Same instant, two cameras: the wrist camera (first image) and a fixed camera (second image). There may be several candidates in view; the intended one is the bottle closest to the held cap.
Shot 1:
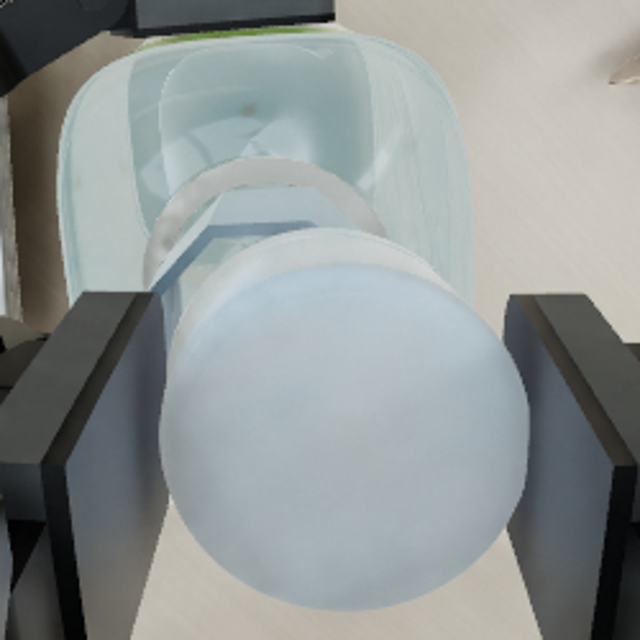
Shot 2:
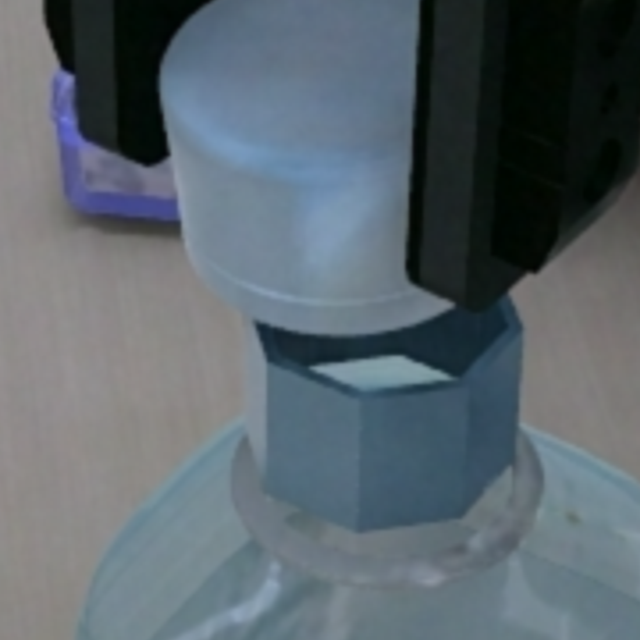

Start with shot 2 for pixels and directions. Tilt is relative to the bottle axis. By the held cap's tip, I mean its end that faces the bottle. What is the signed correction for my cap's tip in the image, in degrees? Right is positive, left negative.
-3°

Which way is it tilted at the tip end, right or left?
right

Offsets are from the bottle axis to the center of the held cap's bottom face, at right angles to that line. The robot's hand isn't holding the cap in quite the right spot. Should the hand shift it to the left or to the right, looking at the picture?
It should shift it to the right.

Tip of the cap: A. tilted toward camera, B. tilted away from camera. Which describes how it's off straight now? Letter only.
B

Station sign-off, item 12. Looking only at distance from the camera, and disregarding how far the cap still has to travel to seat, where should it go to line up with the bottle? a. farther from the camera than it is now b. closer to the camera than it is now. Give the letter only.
b

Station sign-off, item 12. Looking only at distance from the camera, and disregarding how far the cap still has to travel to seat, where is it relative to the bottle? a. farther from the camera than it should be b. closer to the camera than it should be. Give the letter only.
a
